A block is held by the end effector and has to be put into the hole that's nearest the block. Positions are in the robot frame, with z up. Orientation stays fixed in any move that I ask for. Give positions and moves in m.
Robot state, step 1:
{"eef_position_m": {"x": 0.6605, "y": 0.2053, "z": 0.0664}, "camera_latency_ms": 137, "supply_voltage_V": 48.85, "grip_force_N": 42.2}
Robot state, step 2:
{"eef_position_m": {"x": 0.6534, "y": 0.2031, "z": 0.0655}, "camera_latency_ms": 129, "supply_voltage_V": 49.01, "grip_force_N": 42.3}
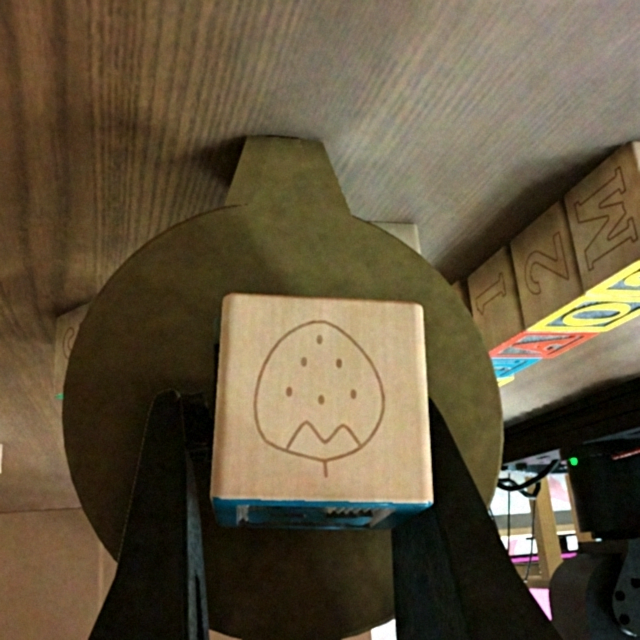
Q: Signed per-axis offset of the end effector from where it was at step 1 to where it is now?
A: {"x": -0.0071, "y": -0.0022, "z": -0.0009}

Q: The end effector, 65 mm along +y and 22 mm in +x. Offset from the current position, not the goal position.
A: {"x": 0.0220, "y": 0.0650, "z": 0.0000}
